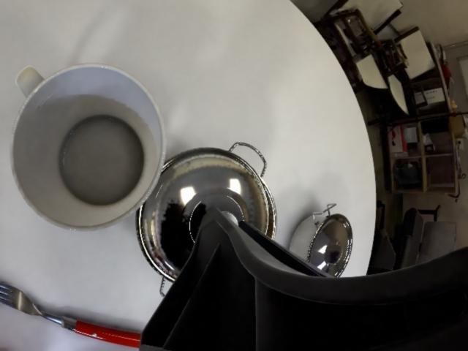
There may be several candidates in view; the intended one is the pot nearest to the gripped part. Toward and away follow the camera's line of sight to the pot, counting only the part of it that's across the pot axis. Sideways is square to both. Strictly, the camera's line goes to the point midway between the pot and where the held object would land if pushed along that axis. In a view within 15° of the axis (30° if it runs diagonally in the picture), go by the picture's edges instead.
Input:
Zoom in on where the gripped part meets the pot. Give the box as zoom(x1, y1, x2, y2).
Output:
zoom(70, 30, 360, 320)
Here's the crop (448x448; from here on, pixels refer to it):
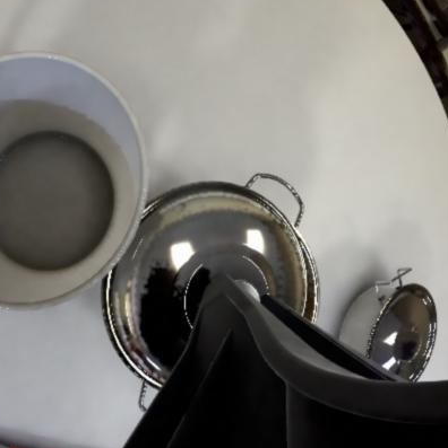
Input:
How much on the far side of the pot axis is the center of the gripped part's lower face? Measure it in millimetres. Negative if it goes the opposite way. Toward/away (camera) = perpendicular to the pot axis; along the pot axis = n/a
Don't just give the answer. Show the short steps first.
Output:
Leading end at (217, 295), pot at (235, 307)
Gap along the axis ≈ 2.8 mm
Pushed straight on, it lands at (214, 294)
Its miss has a component of 24.8 px to the near side
Scale that way ≈ 2.07 px/mm
Offset = 24.8 / 2.07 = 12.0 mm
Answer: -12.0
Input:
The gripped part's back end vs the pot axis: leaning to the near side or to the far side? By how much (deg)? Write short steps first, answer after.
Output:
If it were straight, the gripped part would be seen about 25° from end-on
It's seen about 25° from end-on
Its back end leans 25 - 25 = 0°
Answer: 0 degrees
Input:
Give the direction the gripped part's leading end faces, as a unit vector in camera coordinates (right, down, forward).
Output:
[-0.48, 0.02, 0.88]
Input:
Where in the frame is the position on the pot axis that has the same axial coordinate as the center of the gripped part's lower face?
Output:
(238, 308)
